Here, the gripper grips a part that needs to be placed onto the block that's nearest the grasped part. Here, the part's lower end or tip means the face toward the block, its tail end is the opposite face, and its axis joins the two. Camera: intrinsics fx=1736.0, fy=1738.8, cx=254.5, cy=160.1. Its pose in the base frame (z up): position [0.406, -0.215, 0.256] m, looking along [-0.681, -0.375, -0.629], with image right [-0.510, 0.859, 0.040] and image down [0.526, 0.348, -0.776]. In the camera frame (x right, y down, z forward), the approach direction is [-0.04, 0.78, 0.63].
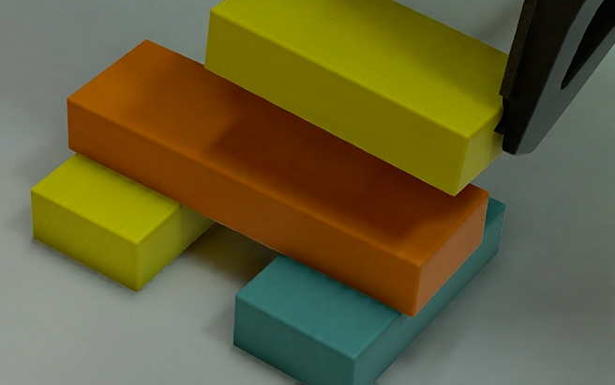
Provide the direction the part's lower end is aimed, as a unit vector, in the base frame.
[0.05, -0.05, -1.00]
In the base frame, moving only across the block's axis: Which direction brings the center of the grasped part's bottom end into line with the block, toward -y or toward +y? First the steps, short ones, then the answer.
Move to the right ≈ -18.0 mm, along [-0.44, 0.90, 0.00]
Move further from the camera ≈ 8.6 mm, along [-0.90, -0.44, 0.00]
y: -18.0 × 0.9 + 8.6 × -0.44 = -20.0 mm
=> -y
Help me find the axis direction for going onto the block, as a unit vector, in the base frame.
[0.00, 0.00, -1.00]
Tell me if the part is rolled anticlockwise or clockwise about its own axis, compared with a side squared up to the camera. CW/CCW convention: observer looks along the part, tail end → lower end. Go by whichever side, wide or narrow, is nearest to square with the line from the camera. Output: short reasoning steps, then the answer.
Across its lower end, its midline runs from (245, 38) to (492, 162)
Square to the camera, that would run from (219, 72) to (512, 125)
So it's rolled about 27° clockwise
=> Clockwise
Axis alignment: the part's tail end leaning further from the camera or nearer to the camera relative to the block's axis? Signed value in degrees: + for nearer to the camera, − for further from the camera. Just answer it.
-1
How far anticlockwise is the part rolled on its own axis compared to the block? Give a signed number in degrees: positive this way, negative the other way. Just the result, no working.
-1
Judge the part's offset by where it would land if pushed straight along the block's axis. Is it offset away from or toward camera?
Toward
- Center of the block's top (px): (272, 143)
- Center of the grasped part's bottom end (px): (364, 98)
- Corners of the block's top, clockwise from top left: (65, 98), (147, 37), (490, 190), (418, 267)
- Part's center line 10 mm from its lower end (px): (372, 57)
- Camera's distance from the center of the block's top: 36.5 cm
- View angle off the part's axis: 55 deg
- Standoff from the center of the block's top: 19.9 mm
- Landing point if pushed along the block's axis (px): (357, 176)
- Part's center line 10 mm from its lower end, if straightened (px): (369, 57)
